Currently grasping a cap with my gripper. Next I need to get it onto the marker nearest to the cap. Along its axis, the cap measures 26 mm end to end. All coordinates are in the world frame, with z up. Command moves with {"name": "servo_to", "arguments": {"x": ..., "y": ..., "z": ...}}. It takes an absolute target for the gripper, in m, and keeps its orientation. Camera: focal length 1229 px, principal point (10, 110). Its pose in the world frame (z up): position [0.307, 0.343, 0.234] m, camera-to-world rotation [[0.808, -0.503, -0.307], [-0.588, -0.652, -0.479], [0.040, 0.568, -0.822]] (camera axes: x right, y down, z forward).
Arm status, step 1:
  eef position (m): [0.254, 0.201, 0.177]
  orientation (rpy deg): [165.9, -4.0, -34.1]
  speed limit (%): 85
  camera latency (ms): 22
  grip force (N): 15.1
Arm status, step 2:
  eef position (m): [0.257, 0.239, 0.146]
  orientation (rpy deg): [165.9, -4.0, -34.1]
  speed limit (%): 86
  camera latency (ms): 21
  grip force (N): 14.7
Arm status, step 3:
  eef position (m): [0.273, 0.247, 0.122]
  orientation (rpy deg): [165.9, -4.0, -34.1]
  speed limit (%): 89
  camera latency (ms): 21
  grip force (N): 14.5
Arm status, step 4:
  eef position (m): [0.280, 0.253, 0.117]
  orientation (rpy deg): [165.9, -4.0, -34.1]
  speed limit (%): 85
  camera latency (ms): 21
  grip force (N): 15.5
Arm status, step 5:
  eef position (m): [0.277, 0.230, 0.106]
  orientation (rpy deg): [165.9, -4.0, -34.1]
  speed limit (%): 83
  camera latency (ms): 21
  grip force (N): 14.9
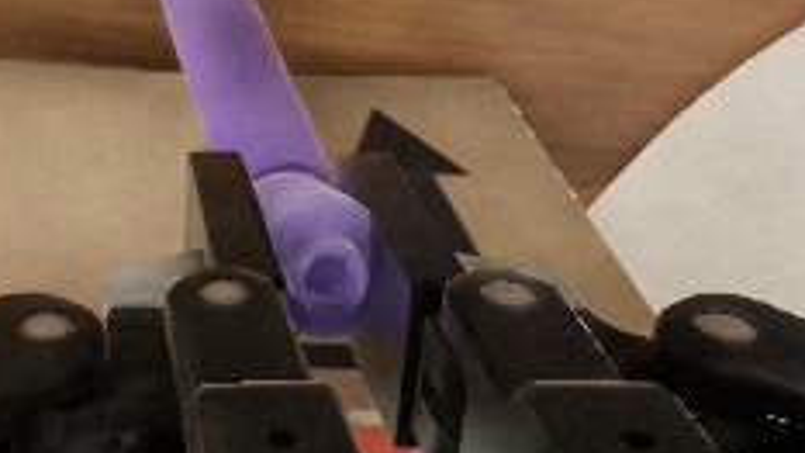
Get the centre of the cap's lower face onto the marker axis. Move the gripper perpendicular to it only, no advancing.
{"name": "servo_to", "arguments": {"x": 0.276, "y": 0.220, "z": 0.106}}
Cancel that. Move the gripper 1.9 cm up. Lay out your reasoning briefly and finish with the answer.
Now at [0.277, 0.230, 0.106]
Move by [0.000, 0.000, 0.019]
x: 0.277 + 0.000 = 0.277
y: 0.230 + 0.000 = 0.230
z: 0.106 + 0.019 = 0.125
Final answer: {"name": "servo_to", "arguments": {"x": 0.277, "y": 0.230, "z": 0.125}}
